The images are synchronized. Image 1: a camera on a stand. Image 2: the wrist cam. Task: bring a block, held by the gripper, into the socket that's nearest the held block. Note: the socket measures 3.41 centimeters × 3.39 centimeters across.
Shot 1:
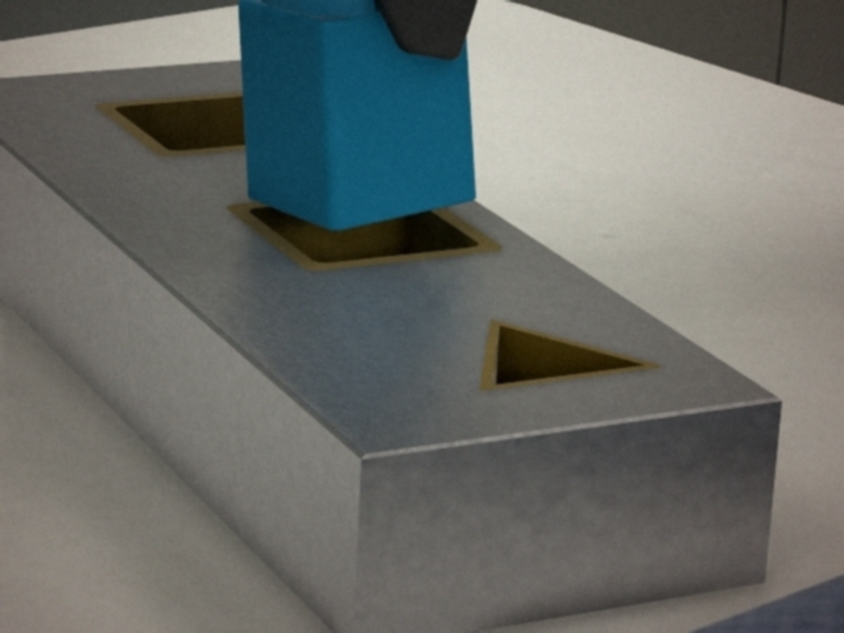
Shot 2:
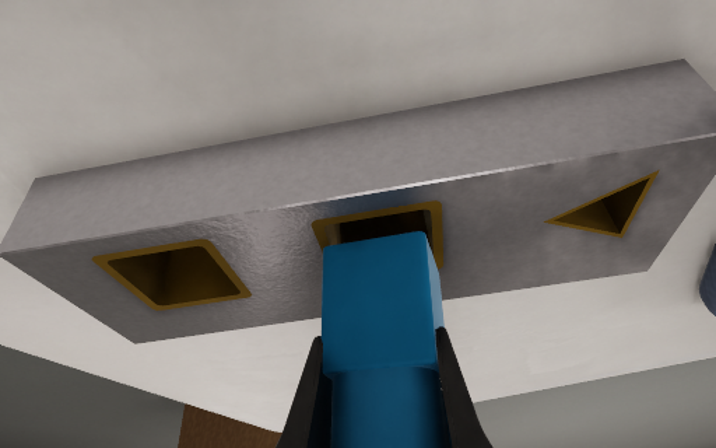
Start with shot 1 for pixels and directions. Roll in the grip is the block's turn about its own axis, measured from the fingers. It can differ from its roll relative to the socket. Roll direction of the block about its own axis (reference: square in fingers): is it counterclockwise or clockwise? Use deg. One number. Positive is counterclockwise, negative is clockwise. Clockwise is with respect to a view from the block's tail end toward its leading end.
6
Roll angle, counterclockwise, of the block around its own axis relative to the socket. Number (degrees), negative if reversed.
7
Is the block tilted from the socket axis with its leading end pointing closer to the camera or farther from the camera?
Closer
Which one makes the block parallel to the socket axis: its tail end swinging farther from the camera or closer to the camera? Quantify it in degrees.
Closer, 2 deg
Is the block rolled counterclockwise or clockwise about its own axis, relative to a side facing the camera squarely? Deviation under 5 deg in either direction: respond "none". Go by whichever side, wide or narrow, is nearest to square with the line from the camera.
Counterclockwise
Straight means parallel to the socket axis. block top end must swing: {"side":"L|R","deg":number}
{"side":"R","deg":5}
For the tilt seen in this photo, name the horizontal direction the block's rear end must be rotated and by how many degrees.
Right, 5°
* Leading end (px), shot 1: [361, 198]
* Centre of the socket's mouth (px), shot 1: [362, 227]
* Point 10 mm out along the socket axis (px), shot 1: [364, 176]
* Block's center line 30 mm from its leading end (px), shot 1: [352, 42]
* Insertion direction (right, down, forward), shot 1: [-0.05, 0.94, 0.34]
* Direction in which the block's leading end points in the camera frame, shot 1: [0.05, 0.95, 0.30]
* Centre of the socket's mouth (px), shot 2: [382, 247]
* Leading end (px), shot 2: [384, 261]
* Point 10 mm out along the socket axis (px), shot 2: [385, 272]
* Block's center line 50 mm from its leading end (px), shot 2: [391, 425]
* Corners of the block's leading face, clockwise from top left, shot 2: [320, 246], [424, 229], [439, 275], [352, 287]
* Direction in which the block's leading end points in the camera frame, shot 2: [-0.01, -0.84, 0.54]
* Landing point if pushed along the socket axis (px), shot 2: [382, 247]
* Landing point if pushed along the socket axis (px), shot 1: [360, 227]
